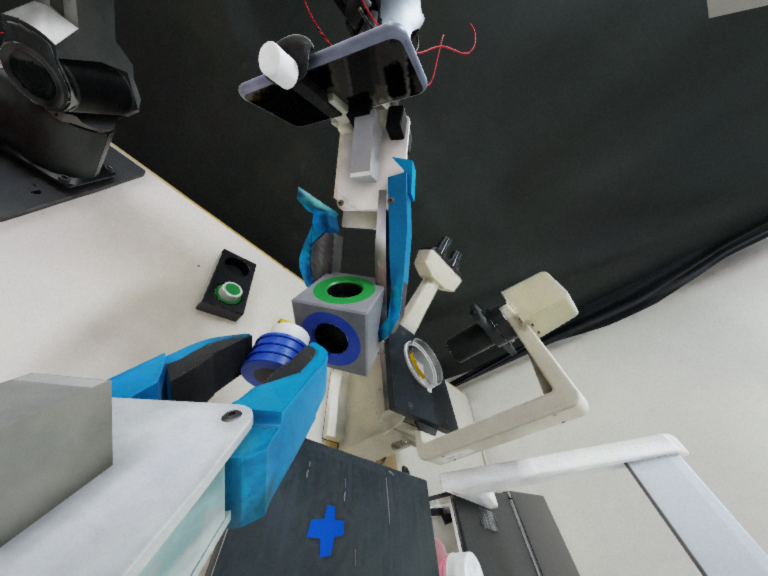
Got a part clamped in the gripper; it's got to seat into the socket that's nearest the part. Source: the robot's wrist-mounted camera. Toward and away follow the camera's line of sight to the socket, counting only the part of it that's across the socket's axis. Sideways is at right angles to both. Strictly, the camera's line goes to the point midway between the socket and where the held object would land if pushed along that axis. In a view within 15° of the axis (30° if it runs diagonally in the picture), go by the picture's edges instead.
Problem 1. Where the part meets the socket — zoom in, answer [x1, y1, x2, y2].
[200, 220, 370, 390]
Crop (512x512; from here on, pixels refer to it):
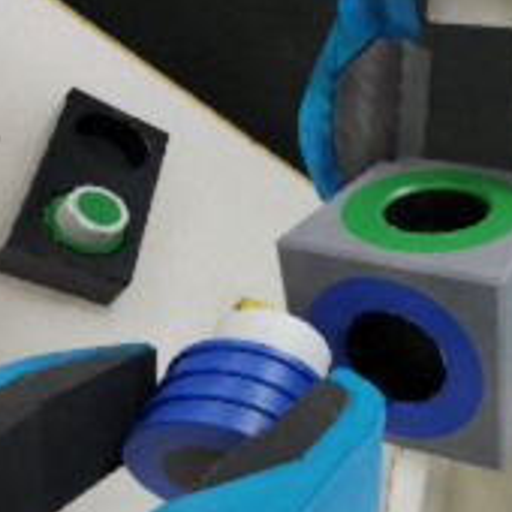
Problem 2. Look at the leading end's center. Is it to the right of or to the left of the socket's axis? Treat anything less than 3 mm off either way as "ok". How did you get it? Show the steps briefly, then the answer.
Leading end at [273, 345], socket at [391, 361]
Gap along the axis ≈ 16.9 mm
Pushed straight in, it lands at [308, 312]
Its miss has a component of 95.4 px to the left
Scale that way ≈ 3.4 px/mm
Offset = 95.4 / 3.4 = 28.1 mm
Answer: left
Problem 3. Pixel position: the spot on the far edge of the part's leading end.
[250, 373]
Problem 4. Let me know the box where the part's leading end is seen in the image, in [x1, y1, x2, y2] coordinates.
[213, 305, 331, 382]
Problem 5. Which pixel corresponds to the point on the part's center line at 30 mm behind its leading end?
[229, 441]
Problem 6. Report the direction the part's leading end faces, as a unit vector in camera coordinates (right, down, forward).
[0.05, -0.62, 0.78]
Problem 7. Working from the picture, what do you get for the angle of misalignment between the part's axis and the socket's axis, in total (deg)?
18°
